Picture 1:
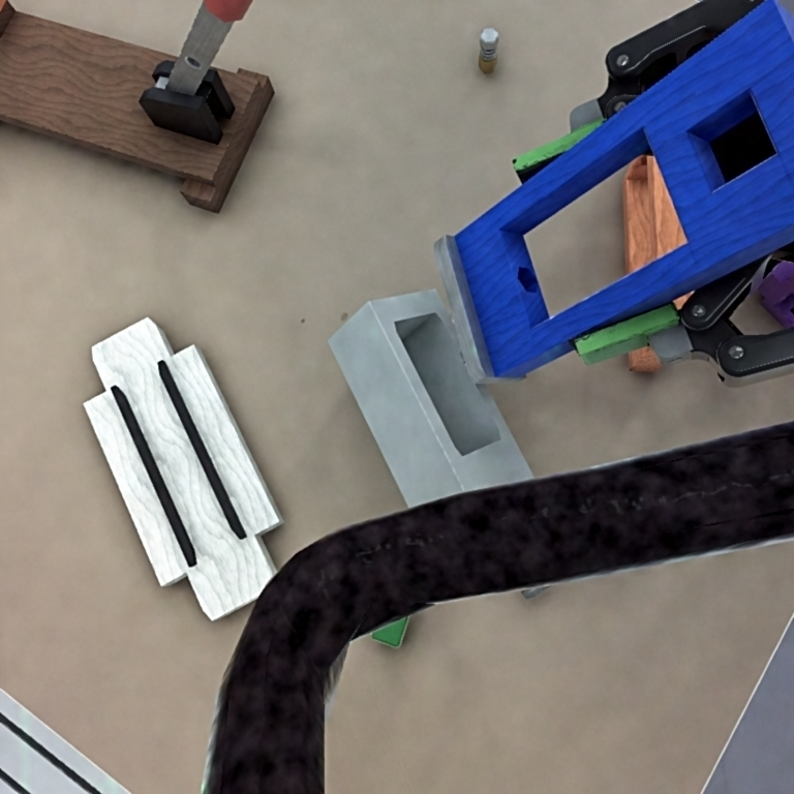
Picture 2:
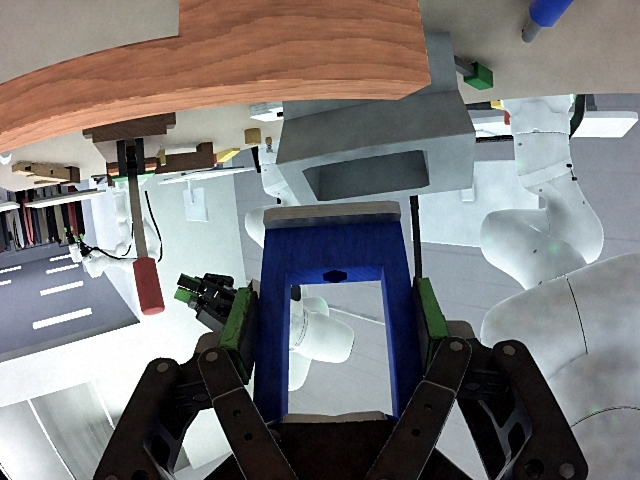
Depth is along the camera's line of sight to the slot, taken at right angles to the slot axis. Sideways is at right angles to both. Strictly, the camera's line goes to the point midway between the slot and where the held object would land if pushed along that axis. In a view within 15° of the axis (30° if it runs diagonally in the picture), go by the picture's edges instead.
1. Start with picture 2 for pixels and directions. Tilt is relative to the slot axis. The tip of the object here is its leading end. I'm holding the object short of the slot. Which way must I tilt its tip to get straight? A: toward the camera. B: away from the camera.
A

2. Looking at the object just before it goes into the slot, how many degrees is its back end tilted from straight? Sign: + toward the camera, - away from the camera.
+3°

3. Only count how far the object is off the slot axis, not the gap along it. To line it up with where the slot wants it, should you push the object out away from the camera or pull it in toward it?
Pull in

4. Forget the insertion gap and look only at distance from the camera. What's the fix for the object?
Move it toward the camera.

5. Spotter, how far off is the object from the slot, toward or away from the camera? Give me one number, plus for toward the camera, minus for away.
-1.4 mm

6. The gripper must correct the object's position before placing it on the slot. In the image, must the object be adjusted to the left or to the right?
To the right

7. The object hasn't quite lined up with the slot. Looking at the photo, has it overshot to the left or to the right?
It has overshot to the left.

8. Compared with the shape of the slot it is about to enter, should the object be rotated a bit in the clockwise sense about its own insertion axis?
No

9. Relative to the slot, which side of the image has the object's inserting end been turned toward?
Left

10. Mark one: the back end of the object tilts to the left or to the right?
right

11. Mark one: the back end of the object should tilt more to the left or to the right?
left
